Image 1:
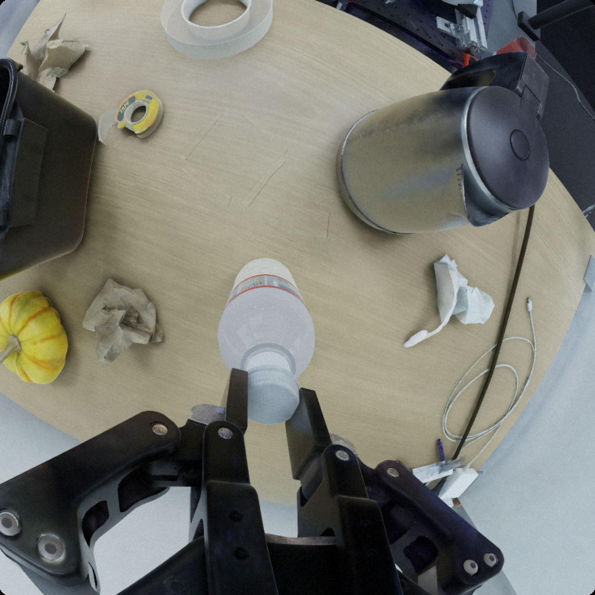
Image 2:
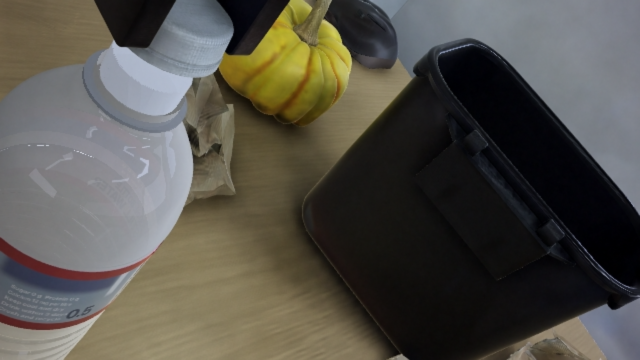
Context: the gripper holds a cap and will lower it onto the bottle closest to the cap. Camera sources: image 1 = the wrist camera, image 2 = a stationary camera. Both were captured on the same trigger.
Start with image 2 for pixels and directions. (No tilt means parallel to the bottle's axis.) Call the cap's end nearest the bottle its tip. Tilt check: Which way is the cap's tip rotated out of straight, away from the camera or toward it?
The tip is rotated 5° toward the camera.
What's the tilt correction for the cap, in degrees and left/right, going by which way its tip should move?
5° left
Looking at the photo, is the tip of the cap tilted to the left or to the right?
To the right.
